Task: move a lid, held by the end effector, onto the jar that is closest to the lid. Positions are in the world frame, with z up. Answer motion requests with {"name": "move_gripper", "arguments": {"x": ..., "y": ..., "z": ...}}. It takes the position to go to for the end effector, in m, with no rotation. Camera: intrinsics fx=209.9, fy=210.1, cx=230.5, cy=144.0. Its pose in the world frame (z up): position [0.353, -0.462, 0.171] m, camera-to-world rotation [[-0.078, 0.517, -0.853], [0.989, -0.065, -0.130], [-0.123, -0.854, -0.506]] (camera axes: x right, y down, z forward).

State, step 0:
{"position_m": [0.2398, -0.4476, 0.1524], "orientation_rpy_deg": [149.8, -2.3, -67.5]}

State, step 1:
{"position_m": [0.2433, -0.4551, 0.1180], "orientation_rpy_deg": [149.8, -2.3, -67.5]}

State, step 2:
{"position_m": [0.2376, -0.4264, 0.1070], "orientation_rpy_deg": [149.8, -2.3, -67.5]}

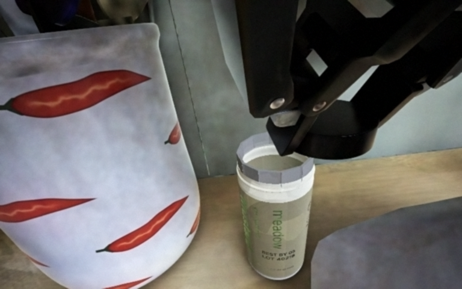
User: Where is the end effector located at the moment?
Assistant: [0.2376, -0.4264, 0.1070]
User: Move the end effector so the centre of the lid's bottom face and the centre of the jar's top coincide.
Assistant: {"name": "move_gripper", "arguments": {"x": 0.2431, "y": -0.4551, "z": 0.1029}}
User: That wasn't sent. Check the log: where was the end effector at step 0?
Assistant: [0.2398, -0.4476, 0.1524]
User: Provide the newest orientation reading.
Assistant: [149.8, -2.3, -67.5]
